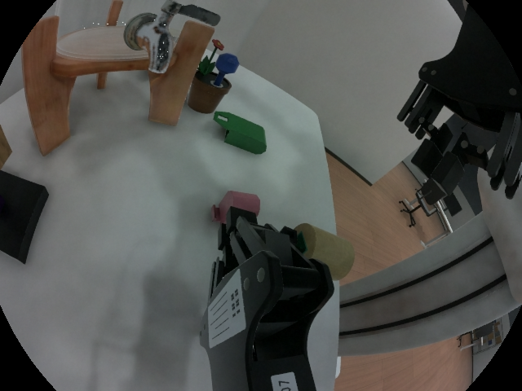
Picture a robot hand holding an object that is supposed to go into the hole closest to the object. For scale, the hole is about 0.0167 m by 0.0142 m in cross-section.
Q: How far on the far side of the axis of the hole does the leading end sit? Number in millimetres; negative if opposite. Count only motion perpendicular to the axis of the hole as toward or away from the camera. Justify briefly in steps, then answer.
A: Leading end at [293, 240], hole at [297, 246]
Gap along the axis ≈ 2.2 mm
Pushed straight in, it lands at [296, 241]
Its miss has a component of 3.4 px further from the camera
Scale that way ≈ 0.76 px/mm
Offset = 3.4 / 0.76 = 4.5 mm
Answer: 4.5

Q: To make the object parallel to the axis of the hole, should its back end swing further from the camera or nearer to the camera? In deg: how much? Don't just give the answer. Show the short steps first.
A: Leading end at [293, 240]
10 mm back along its center line: [282, 236]
If it were straight, that would be at [282, 236]
The difference has a component of 0.9 px further from the camera
At about 0.68 px/mm, that's 0.9 / 0.68 = 1.3 mm
Its back end leans asin(1.3 / 10) = 7° that way, so its leading end points nearer to the camera
Answer: Nearer, 7°

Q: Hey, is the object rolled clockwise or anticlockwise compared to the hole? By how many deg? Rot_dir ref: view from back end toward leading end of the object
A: Clockwise, 7°
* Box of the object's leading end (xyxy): [290, 230, 297, 250]
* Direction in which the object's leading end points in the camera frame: [0.89, 0.41, 0.20]
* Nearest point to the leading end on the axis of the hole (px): [295, 246]
